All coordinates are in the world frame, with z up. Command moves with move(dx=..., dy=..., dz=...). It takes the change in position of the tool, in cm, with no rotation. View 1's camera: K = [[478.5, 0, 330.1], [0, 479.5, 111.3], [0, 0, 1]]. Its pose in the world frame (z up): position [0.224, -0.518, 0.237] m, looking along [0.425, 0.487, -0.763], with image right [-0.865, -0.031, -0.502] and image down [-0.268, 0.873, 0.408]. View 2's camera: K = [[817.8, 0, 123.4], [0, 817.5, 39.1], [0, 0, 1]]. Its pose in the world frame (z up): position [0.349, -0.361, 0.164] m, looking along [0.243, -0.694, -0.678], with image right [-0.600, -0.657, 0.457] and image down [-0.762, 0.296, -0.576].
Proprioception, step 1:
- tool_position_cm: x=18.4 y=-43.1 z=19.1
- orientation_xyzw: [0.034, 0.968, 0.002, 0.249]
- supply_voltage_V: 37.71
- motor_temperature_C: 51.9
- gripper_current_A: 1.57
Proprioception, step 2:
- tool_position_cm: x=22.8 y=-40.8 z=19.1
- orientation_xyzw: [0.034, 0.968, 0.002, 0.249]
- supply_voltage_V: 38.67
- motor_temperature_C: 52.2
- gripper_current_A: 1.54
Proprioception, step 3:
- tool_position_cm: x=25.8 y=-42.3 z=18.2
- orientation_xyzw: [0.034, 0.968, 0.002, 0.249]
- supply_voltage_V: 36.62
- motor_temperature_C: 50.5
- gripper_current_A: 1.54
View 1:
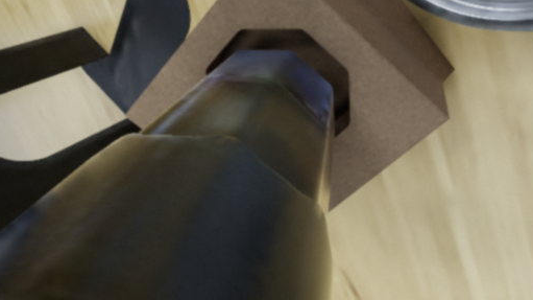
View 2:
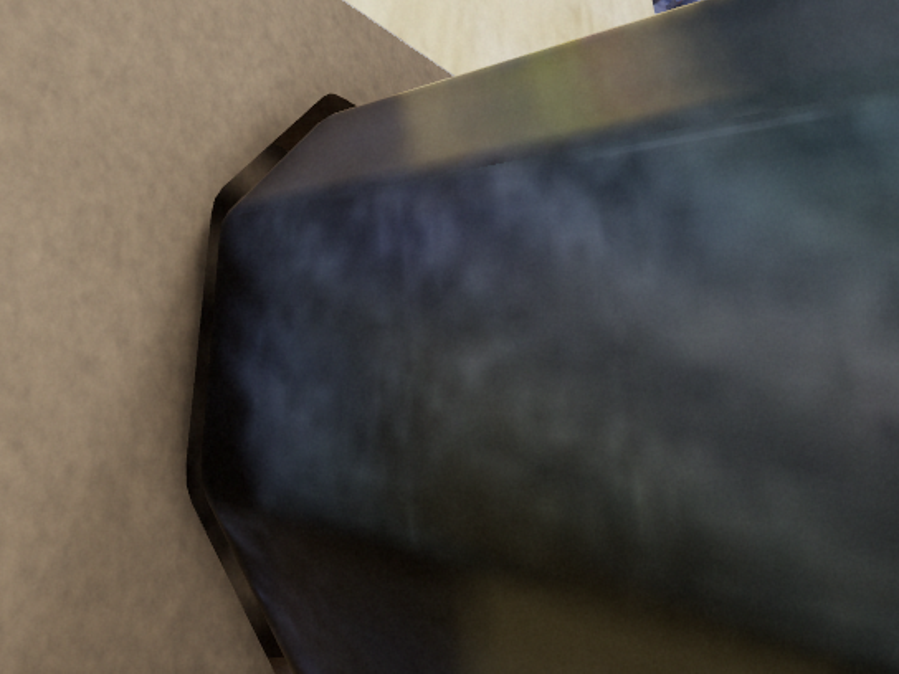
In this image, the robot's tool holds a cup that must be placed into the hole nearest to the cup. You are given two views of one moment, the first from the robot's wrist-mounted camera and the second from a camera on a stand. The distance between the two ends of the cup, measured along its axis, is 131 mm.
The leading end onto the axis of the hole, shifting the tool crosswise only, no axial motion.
move(dx=-0.2, dy=-0.4, dz=-0.1)
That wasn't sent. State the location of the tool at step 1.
x=18.4 y=-43.1 z=19.1
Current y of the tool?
-42.3
